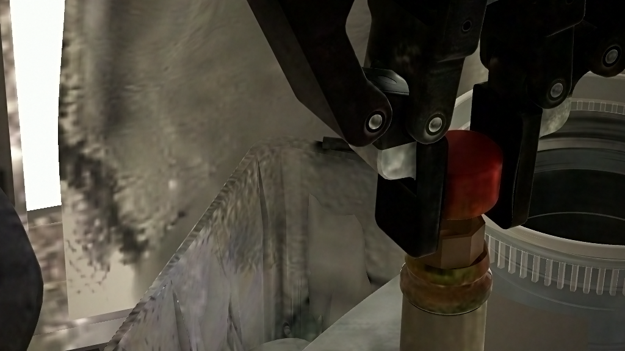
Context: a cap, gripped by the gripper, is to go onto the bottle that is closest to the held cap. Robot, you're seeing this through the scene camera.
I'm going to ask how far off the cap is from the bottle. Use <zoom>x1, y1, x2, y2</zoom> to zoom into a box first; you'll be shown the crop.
<zoom>360, 130, 530, 300</zoom>
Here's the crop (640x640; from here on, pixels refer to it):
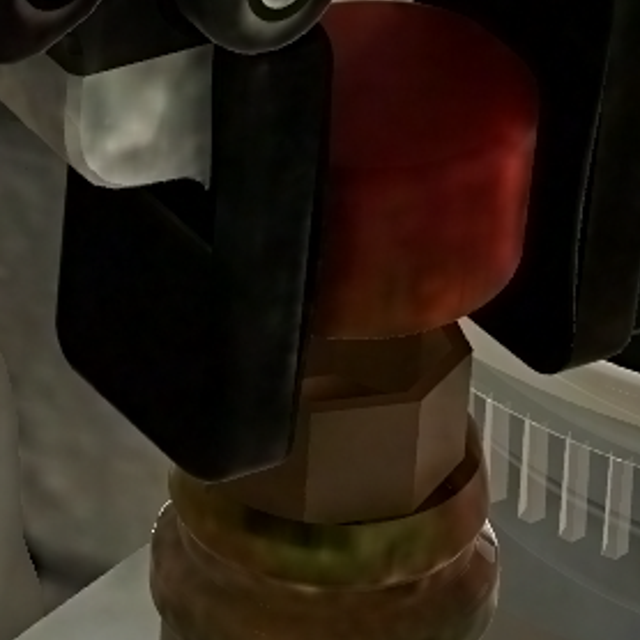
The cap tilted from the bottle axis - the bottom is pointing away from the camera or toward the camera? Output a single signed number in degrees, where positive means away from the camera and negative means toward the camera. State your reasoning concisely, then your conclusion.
If it were straight, the cap would be seen about 58° from end-on
It's seen about 57° from end-on
Its top leans 58 - 57 = 1° toward the camera, so its bottom points away from the camera
=> 1
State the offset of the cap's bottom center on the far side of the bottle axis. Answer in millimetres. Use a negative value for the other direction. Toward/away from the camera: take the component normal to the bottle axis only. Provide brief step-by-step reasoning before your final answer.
Bottom at (356, 243), bottle at (326, 334)
Gap along the axis ≈ 9.4 mm
Pushed straight on, it lands at (348, 352)
Its miss has a component of 16.0 px toward the camera
Scale that way ≈ 7.44 px/mm
Offset = 16.0 / 7.44 = 2.2 mm
=> -2.2
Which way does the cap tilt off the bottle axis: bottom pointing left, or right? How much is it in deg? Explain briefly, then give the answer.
Bottom at (356, 243)
10 mm back along its center line: (363, 125)
If it were straight, that would be at (364, 125)
The difference has a component of 1.7 px left
At about 14.07 px/mm, that's 1.7 / 14.07 = 0.1 mm
Its top leans asin(0.1 / 10) = 1° that way, so its bottom points right
=> right, 1 degree
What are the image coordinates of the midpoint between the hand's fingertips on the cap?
(343, 361)
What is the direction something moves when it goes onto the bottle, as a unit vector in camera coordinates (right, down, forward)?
[-0.02, 0.85, 0.53]
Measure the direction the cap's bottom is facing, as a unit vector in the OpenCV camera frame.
[-0.01, 0.85, 0.53]
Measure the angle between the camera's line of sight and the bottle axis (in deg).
57 degrees
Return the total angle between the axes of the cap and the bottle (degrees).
1 degree
